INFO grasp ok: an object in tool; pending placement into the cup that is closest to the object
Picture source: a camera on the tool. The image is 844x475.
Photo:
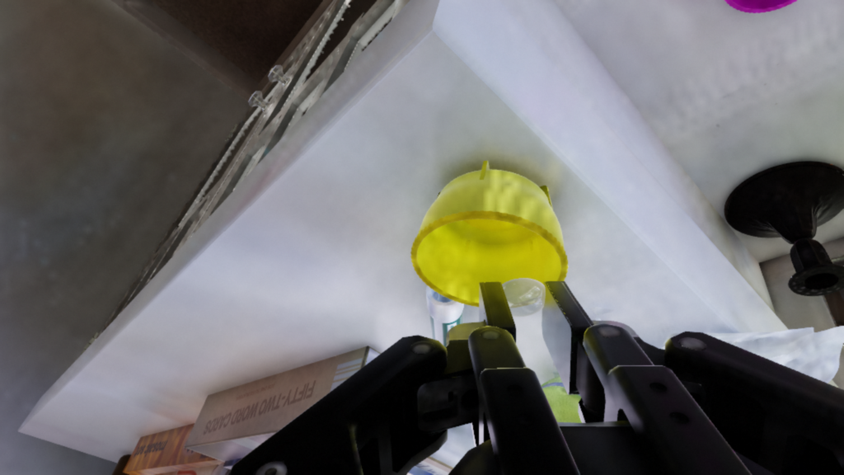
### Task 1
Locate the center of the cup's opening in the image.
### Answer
(486, 267)
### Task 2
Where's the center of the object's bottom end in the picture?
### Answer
(519, 291)
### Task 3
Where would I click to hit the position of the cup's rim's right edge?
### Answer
(560, 274)
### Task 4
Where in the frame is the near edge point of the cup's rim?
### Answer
(488, 219)
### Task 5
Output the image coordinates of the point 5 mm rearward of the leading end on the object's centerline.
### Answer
(521, 303)
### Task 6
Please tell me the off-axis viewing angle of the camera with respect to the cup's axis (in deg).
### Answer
54°
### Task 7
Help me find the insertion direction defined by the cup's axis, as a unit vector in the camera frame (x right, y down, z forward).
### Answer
[0.17, -0.76, 0.62]
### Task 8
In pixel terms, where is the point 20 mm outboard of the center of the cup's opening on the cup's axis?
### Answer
(481, 313)
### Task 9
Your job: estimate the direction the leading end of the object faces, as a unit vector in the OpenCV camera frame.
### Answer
[0.00, -0.76, 0.65]
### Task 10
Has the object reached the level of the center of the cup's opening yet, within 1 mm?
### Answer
No
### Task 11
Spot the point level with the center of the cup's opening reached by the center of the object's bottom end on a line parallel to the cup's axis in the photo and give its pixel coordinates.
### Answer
(521, 266)
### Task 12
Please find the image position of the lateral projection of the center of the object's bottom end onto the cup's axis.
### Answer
(484, 291)
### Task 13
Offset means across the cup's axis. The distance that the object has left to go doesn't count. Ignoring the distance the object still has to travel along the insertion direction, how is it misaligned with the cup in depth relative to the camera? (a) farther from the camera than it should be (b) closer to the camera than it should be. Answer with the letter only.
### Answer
b
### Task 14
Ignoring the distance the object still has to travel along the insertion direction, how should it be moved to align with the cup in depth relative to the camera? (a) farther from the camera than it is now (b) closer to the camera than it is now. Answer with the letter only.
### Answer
a
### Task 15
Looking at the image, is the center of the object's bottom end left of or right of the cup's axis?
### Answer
Right
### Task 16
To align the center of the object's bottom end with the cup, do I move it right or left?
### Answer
Left
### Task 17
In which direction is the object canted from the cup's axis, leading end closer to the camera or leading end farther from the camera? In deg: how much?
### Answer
Farther, 1°
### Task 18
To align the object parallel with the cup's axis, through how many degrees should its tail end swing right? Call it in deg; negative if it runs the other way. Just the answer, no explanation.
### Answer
-10
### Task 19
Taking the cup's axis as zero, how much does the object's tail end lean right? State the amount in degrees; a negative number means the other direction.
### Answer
+10
